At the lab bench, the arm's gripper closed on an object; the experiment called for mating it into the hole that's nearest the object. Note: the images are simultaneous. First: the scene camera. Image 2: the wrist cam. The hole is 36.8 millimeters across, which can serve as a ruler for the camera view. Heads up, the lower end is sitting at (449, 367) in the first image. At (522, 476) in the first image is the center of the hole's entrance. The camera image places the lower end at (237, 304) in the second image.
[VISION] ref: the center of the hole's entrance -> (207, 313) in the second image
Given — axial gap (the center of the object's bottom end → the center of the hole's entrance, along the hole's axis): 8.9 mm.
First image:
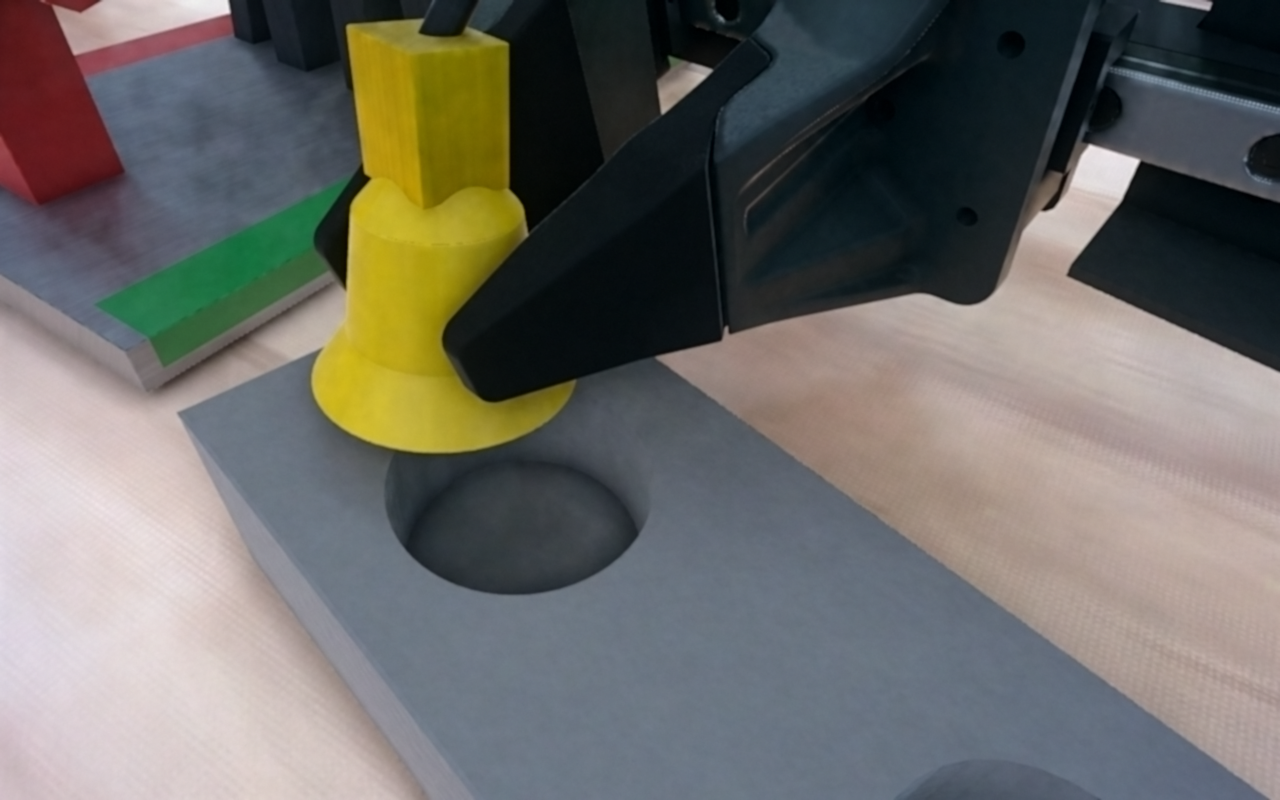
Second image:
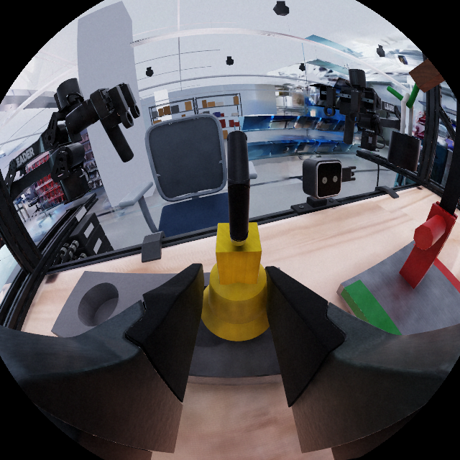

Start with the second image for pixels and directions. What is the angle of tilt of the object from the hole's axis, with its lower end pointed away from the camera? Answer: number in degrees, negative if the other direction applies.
7
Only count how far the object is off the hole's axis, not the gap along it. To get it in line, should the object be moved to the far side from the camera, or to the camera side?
To the far side from the camera, 5 mm.
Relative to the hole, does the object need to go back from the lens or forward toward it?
Back from the lens, 5 mm.
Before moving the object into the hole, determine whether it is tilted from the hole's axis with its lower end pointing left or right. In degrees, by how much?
3° left
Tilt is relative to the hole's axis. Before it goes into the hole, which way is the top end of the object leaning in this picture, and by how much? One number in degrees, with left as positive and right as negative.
-3°
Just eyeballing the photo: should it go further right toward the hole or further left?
It should go further left.
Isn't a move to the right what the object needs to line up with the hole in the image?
No
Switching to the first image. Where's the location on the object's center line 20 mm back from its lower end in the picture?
(441, 236)
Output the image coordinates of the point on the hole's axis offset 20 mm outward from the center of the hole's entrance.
(519, 371)
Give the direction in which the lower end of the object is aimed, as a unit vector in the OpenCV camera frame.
[-0.11, 0.78, 0.61]
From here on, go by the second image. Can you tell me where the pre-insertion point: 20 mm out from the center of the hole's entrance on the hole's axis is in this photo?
(197, 291)
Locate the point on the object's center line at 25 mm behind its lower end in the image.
(238, 273)
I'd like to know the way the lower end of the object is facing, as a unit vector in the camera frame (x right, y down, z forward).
[0.03, 0.76, 0.65]
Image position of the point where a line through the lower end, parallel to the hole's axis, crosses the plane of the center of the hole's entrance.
(239, 313)
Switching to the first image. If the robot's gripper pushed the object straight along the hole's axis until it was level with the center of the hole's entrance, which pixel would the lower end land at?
(454, 410)
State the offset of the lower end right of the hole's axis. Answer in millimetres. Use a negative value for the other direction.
-9
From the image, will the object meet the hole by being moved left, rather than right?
No
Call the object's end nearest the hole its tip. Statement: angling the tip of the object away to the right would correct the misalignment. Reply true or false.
true
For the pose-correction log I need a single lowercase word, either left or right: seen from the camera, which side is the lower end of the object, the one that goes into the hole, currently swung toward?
left
